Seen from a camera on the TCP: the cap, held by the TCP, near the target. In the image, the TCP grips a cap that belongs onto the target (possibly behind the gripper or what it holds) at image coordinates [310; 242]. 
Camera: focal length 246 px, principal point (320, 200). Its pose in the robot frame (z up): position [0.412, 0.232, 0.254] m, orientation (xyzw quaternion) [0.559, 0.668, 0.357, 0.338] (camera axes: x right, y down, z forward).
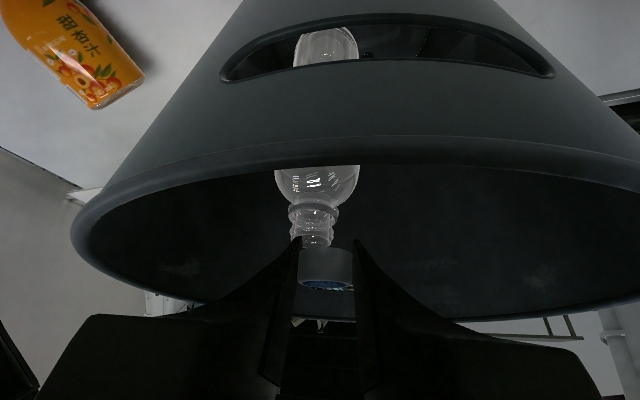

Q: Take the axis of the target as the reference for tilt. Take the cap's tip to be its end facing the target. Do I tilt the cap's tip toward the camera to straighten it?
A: No.
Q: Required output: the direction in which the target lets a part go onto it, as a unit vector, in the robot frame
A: [0.00, 0.00, -1.00]
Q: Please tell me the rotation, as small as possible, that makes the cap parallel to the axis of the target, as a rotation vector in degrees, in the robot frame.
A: [1, -4, 0]
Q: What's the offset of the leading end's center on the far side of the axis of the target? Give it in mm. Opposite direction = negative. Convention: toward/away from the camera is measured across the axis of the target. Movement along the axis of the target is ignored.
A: -3
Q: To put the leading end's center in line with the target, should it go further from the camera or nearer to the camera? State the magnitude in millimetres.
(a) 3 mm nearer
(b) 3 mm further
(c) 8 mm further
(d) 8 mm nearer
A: b
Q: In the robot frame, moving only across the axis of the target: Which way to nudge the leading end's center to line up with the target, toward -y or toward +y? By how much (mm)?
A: -y, 9 mm
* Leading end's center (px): (325, 254)
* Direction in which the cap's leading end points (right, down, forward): [0.05, -0.89, 0.46]
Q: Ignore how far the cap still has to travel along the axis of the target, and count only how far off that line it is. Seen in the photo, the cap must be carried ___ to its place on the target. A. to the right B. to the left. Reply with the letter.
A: B
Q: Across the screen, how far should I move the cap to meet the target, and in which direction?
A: 9 mm to the left
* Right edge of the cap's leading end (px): (352, 256)
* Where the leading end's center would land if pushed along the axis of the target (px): (326, 241)
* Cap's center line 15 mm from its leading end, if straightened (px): (324, 281)
